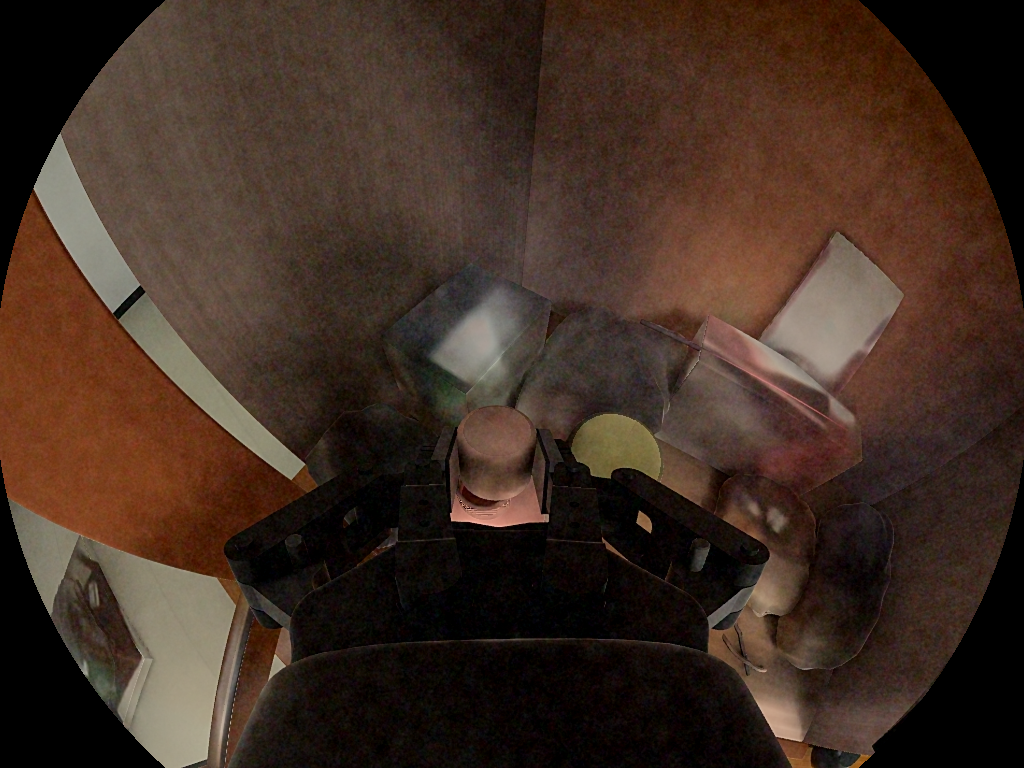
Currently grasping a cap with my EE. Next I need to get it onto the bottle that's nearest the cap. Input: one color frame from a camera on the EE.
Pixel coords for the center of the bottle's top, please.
(483, 479)
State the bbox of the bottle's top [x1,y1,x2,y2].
[453, 451, 514, 509]
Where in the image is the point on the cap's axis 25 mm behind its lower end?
(496, 434)
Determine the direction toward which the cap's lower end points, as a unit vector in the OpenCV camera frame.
[-0.06, 0.77, 0.64]
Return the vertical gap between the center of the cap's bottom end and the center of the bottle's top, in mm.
6.4 mm
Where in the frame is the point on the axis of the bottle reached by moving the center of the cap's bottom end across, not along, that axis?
(483, 475)
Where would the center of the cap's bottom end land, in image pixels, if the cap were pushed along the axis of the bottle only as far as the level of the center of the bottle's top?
(495, 474)
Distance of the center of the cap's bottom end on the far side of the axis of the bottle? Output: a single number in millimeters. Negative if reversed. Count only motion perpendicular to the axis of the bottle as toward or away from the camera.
2.6
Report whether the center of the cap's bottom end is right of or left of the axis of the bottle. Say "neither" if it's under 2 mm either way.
right
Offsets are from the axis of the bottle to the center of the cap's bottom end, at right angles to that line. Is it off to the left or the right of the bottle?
right
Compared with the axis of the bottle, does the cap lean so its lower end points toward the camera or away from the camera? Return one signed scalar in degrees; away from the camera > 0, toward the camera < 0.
-17
